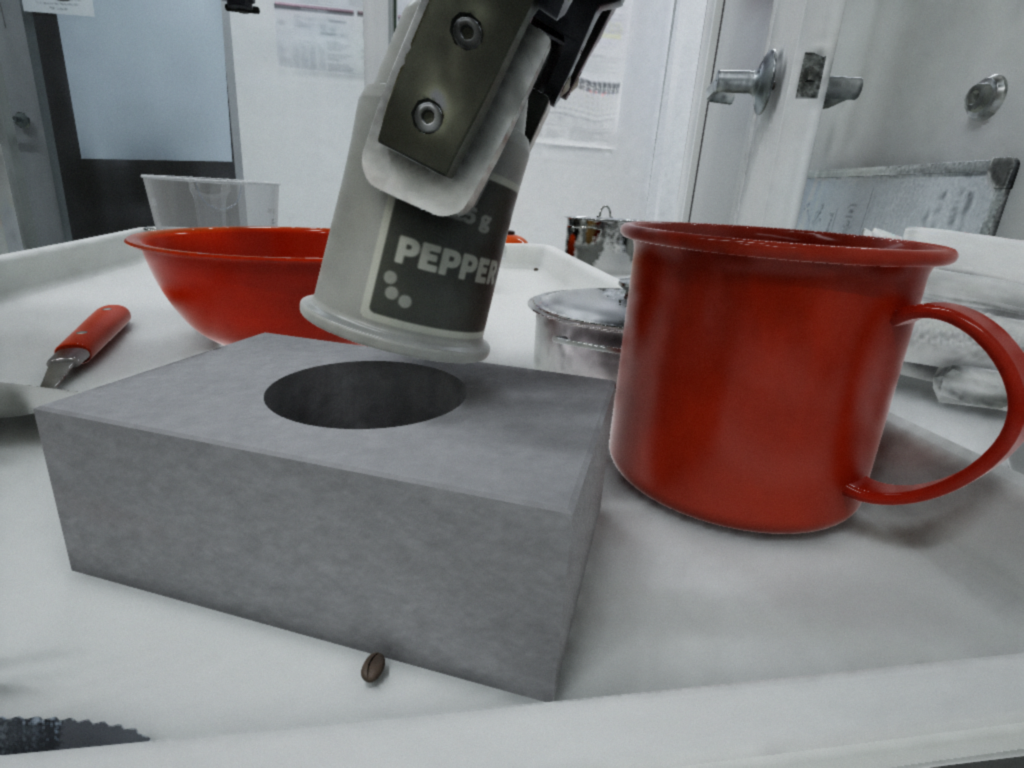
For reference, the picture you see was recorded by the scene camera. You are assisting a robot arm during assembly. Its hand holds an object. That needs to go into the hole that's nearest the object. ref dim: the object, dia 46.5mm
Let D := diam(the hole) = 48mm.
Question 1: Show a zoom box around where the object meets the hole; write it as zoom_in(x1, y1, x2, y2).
zoom_in(120, 120, 600, 600)
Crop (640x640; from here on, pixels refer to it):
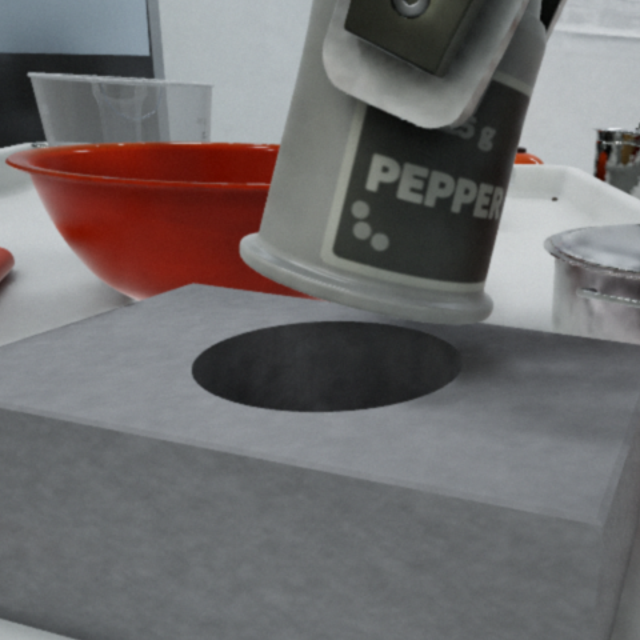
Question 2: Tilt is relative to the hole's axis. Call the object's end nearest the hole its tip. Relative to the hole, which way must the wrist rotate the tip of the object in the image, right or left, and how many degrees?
Right, 14 degrees
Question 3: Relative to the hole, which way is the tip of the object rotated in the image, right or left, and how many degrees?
Left, 14 degrees
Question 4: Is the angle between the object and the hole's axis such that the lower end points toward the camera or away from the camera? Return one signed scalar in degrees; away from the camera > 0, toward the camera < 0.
-2
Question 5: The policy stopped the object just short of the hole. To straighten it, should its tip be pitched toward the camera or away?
Its tip should be pitched away from the camera.
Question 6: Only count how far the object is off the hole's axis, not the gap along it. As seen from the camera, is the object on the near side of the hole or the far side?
far
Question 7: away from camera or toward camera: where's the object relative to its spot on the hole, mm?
away from camera, 3 mm
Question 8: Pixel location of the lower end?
(369, 283)
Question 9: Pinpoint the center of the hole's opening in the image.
(332, 359)
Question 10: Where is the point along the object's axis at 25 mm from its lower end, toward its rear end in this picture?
(402, 149)
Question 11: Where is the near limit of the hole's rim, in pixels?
(330, 412)
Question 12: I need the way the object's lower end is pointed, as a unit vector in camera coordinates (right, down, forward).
[-0.28, 0.93, 0.23]
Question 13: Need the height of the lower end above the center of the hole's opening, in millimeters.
14 mm
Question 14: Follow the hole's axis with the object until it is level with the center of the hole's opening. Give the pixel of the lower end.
(370, 353)
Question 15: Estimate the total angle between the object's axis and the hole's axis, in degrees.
14°
